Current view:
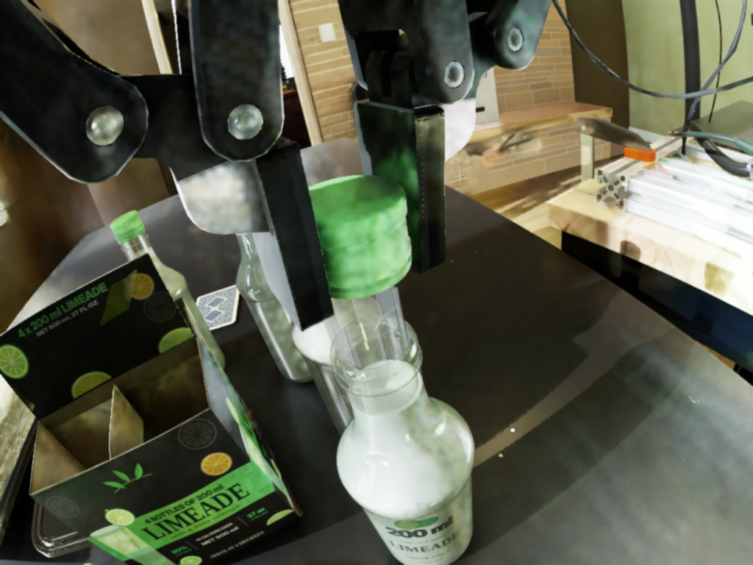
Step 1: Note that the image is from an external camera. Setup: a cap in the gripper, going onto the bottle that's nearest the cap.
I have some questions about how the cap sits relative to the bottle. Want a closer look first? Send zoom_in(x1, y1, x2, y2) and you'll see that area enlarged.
zoom_in(250, 160, 460, 370)
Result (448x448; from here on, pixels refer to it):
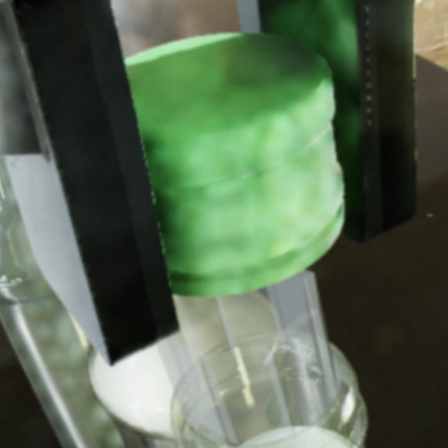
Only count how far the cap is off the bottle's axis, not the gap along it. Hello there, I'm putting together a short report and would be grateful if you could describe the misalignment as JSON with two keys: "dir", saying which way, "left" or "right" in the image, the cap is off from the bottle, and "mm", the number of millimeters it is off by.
{"dir": "right", "mm": 1.5}
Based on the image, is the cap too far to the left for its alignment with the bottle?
No
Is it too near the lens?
Yes
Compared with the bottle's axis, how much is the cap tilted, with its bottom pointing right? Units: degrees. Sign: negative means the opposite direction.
-4
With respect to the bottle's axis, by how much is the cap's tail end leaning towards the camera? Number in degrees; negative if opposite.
+4
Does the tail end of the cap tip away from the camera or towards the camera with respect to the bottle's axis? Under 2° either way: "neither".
towards
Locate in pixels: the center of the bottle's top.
[236, 306]
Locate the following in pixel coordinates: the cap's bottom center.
[227, 225]
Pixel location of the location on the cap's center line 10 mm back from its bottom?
[212, 143]
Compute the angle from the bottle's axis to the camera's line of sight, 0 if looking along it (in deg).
56
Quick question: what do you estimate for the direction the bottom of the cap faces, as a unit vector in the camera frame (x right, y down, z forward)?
[0.13, 0.80, 0.58]
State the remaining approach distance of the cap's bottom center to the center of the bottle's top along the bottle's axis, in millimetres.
11.1 mm
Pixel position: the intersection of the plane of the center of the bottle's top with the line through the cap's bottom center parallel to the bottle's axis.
[250, 307]
